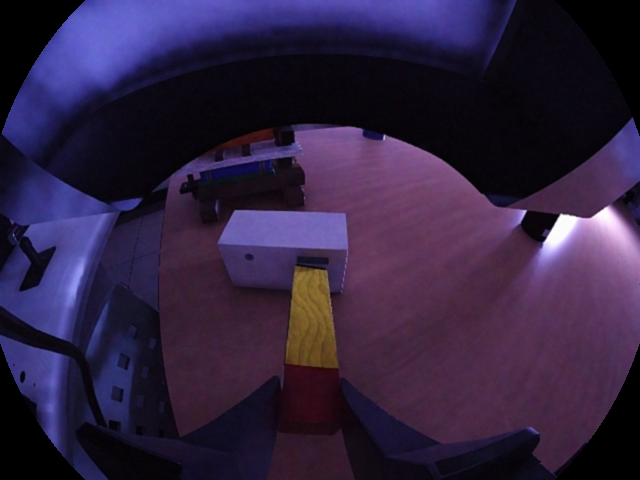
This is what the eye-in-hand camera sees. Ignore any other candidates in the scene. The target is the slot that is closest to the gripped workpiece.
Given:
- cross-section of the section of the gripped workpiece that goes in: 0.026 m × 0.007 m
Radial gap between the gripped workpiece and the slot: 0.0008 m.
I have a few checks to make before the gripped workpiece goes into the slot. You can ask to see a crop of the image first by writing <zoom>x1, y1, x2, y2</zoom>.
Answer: <zoom>270, 200, 410, 340</zoom>
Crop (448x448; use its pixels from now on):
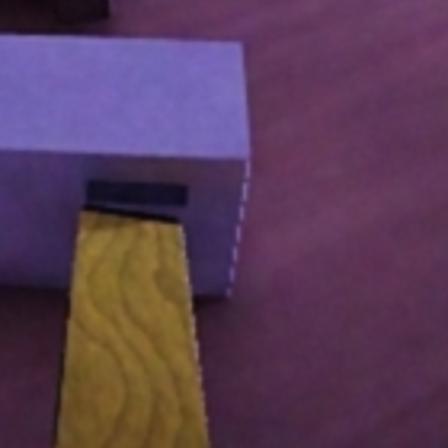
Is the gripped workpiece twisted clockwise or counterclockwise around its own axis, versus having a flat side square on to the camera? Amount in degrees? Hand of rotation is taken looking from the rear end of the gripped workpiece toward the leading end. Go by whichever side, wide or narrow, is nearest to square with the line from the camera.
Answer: clockwise, 9°
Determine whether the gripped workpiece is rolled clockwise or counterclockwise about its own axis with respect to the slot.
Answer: clockwise
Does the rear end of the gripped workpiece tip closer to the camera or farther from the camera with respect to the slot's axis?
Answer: closer
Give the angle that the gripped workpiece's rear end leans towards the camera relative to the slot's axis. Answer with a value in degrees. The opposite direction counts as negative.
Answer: 16
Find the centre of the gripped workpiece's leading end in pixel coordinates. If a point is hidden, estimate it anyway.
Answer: (130, 212)
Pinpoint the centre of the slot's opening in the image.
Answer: (135, 193)
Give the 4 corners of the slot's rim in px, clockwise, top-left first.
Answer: (83, 179), (188, 184), (187, 206), (84, 202)
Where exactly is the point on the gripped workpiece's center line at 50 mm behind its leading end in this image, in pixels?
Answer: (128, 344)
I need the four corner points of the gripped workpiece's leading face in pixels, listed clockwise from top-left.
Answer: (84, 201), (177, 216), (175, 221), (83, 207)
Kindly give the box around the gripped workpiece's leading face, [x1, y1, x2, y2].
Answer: [83, 201, 177, 221]
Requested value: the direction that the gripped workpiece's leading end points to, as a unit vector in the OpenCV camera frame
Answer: [-0.03, -0.44, 0.90]
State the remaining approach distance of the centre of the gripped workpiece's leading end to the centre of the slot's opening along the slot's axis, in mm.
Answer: 7 mm
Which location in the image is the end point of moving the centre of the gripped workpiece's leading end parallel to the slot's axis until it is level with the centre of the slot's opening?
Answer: (132, 192)
